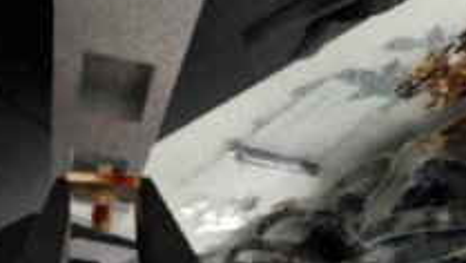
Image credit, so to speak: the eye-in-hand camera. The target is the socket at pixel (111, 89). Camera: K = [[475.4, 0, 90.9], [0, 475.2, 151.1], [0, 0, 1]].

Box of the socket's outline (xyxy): [72, 48, 157, 123]
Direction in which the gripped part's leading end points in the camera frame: [0.08, -0.95, 0.30]
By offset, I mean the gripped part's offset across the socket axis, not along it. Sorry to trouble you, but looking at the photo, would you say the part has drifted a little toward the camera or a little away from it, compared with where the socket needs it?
away
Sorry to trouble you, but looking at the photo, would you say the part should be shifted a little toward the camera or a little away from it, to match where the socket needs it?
toward
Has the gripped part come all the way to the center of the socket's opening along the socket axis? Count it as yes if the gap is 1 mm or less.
No
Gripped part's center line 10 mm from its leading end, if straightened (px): (98,195)
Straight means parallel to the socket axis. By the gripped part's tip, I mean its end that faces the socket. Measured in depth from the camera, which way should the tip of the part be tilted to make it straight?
Away from the camera
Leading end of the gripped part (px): (105,166)
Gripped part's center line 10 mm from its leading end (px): (102,199)
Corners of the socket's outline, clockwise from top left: (77,48), (157,65), (140,123), (72,109)
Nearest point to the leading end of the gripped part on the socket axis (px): (101,130)
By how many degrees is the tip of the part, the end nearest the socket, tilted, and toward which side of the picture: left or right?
8.0° to the left
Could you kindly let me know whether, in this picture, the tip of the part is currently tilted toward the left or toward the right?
The tip is tilted toward the left.
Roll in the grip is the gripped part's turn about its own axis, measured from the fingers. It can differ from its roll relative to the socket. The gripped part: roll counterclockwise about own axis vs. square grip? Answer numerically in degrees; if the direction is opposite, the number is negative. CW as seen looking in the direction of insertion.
5.2
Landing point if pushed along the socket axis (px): (113,127)
